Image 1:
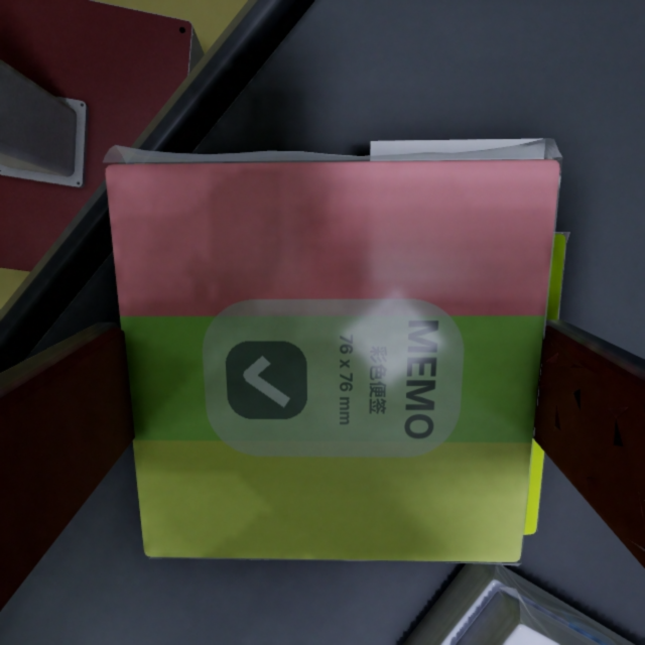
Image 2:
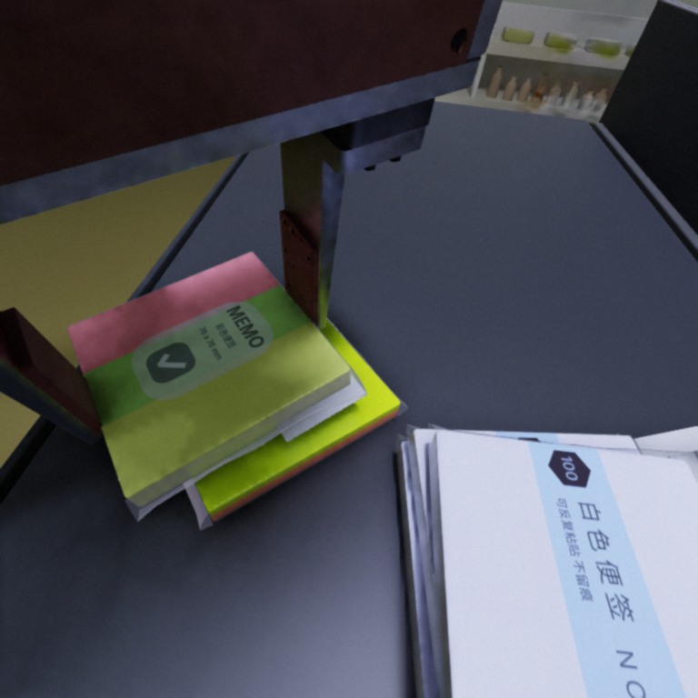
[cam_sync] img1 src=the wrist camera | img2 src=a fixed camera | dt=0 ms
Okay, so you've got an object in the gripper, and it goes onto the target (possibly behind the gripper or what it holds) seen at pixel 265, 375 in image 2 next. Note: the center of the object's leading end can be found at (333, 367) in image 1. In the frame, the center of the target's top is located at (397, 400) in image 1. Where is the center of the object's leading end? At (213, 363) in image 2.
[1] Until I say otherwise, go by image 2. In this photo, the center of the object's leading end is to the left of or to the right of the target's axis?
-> left
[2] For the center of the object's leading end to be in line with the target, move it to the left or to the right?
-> right
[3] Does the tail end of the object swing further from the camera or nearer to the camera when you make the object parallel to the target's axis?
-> further
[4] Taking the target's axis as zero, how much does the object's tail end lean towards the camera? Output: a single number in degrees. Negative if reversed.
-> 3
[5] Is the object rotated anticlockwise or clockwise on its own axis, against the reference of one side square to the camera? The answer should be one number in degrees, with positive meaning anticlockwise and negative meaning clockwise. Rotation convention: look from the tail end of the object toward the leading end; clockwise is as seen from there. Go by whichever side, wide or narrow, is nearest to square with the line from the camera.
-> 4
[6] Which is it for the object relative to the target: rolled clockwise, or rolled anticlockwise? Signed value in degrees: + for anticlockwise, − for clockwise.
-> 0
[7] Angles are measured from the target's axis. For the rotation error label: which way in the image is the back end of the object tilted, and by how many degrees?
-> Left, 6°
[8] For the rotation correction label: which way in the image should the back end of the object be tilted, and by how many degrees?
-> Right, 6°
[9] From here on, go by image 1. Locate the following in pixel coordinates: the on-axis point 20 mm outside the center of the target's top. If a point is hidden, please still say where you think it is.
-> (427, 439)
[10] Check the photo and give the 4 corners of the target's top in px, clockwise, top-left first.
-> (218, 230), (572, 230), (540, 536), (234, 557)
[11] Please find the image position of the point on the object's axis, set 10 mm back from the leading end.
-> (333, 383)
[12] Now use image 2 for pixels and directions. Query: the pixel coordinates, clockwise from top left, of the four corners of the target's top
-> (131, 349), (302, 288), (404, 401), (205, 515)
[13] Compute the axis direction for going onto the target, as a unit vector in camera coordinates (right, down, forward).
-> [-0.08, 0.67, 0.74]
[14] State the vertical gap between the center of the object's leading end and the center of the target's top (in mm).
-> 6 mm
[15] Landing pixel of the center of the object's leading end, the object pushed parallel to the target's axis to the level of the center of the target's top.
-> (216, 374)
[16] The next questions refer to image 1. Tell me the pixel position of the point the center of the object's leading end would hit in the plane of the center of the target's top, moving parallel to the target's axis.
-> (330, 359)
